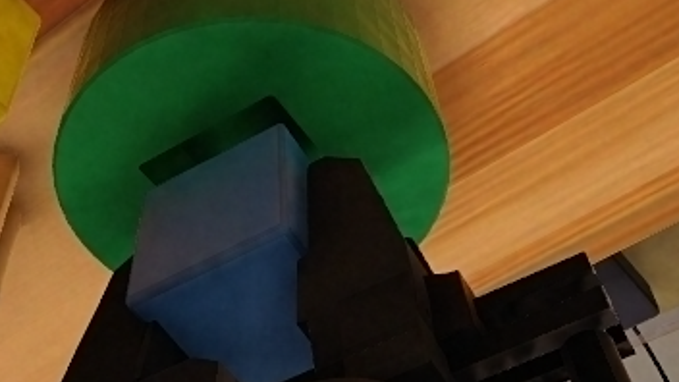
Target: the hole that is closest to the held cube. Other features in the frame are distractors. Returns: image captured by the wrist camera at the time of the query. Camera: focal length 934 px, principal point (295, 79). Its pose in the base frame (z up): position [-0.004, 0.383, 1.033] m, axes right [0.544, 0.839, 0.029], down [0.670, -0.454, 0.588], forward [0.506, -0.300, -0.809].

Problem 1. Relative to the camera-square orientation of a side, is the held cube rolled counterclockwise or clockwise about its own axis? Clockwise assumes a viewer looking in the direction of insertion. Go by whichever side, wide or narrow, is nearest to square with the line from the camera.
counterclockwise
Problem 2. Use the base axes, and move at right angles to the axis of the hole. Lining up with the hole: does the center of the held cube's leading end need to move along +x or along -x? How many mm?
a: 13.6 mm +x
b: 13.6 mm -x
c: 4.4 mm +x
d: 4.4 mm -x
c
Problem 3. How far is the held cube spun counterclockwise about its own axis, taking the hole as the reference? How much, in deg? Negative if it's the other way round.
-3
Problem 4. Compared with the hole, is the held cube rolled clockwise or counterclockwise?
clockwise
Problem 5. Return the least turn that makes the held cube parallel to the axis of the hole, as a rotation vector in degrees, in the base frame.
[4, 5, 0]
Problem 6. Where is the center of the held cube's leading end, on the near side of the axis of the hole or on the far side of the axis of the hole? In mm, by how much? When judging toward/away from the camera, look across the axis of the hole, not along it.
5.9 mm to the near side
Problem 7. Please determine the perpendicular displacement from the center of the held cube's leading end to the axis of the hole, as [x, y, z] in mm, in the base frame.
[4.4, -4.0, 0.0]
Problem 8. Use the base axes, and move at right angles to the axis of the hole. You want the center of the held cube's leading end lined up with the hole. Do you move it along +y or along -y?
-y
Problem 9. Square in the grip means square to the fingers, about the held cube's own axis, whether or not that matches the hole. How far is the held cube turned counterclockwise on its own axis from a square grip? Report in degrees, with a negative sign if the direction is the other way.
1
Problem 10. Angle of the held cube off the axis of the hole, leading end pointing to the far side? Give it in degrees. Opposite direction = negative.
6
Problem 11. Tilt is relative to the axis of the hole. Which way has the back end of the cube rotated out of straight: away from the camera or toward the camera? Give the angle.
Toward the camera, 6°
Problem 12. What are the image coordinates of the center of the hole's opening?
(253, 185)
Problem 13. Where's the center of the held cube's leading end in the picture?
(257, 215)
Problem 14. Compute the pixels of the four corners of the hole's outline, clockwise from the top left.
(136, 166), (271, 93), (364, 204), (236, 265)
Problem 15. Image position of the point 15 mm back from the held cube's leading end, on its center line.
(257, 271)
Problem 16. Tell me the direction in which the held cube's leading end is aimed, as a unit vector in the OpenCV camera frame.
[-0.04, -0.50, 0.87]
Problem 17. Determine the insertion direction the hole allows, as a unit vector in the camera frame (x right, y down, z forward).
[-0.03, -0.59, 0.81]
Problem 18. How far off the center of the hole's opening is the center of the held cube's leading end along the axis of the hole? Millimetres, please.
14.2 mm
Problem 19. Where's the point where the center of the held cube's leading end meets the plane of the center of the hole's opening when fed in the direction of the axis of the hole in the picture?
(257, 163)
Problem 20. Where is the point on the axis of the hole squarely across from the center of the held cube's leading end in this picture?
(252, 238)
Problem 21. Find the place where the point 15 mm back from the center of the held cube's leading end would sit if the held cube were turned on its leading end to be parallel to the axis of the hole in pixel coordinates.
(256, 278)
